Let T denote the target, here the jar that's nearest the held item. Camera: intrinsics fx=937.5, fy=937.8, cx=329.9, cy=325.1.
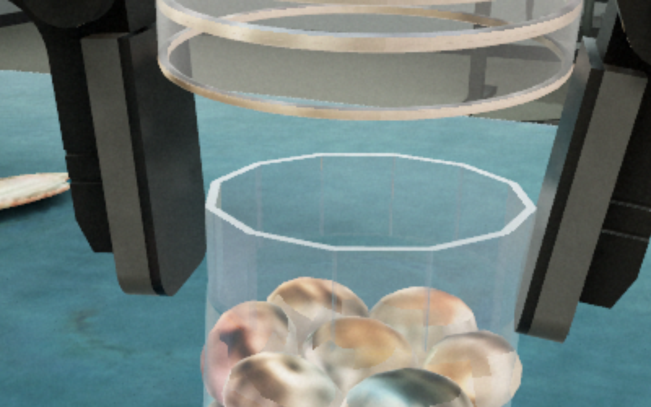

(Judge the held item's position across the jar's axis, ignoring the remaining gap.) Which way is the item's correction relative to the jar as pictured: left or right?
Right

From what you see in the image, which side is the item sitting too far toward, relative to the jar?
The left

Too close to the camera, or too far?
Too close.

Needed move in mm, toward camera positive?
-5 mm

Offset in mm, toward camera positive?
5 mm

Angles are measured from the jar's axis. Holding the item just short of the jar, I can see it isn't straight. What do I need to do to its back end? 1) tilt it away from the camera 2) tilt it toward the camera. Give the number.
1

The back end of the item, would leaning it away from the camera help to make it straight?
Yes
